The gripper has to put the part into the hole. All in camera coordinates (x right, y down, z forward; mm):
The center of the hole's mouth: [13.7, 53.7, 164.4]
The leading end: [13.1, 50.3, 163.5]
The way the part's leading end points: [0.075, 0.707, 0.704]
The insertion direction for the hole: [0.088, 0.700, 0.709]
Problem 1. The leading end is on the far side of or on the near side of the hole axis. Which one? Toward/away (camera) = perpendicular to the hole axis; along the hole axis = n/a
far side
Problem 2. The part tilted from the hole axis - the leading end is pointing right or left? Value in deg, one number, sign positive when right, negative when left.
-1
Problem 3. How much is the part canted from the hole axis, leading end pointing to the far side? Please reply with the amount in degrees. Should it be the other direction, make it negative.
0
